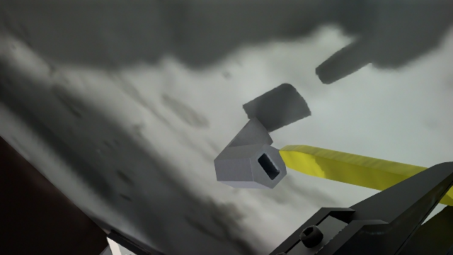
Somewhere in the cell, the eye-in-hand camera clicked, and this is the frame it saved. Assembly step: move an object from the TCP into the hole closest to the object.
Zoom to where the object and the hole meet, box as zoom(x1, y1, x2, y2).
zoom(240, 70, 390, 220)
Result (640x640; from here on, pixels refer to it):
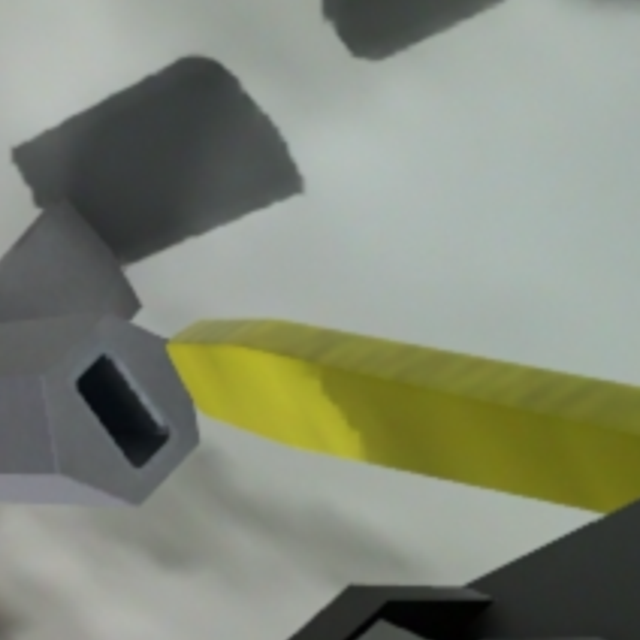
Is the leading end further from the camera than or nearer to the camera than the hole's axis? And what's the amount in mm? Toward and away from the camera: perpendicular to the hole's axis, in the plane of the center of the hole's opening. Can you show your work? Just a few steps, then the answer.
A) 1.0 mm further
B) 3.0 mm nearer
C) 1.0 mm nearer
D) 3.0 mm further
Leading end at [199, 366], hole at [123, 409]
Gap along the axis ≈ 21.0 mm
Pushed straight in, it lands at [101, 372]
Its miss has a component of 20.5 px nearer to the camera
Scale that way ≈ 6.85 px/mm
Offset = 20.5 / 6.85 = 3.0 mm
Answer: B
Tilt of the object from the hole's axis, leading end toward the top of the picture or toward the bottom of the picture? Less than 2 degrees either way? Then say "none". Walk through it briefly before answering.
Leading end at [199, 366]
50 mm back along its center line: [436, 415]
If it were straight, that would be at [515, 344]
The difference has a component of 66.6 px toward the bottom of the picture
At about 11.03 px/mm, that's 66.6 / 11.03 = 6.0 mm
Its back end leans asin(6.0 / 50) = 7° that way, so its leading end points toward the top of the picture
Answer: Up
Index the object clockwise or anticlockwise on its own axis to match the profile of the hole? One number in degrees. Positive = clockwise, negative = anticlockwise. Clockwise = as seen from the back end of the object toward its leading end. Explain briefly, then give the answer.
Across its leading end, its midline runs from [179, 327] to [220, 403]
Matched to the hole, that would run from [175, 331] to [224, 400]
So it's rolled about 7° clockwise
Answer: -7
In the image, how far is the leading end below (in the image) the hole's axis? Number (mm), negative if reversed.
-4.6
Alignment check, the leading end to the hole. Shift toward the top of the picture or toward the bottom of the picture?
Down
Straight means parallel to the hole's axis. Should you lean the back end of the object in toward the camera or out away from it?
away
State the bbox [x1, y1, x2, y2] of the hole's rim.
[72, 345, 173, 472]
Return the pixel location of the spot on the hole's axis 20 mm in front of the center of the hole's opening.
[218, 405]
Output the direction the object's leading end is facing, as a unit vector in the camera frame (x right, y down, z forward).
[-0.30, -0.03, 0.95]
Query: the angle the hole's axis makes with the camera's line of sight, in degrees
33 degrees
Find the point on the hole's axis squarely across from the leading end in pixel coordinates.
[223, 405]
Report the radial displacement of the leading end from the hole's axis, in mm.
5.5 mm
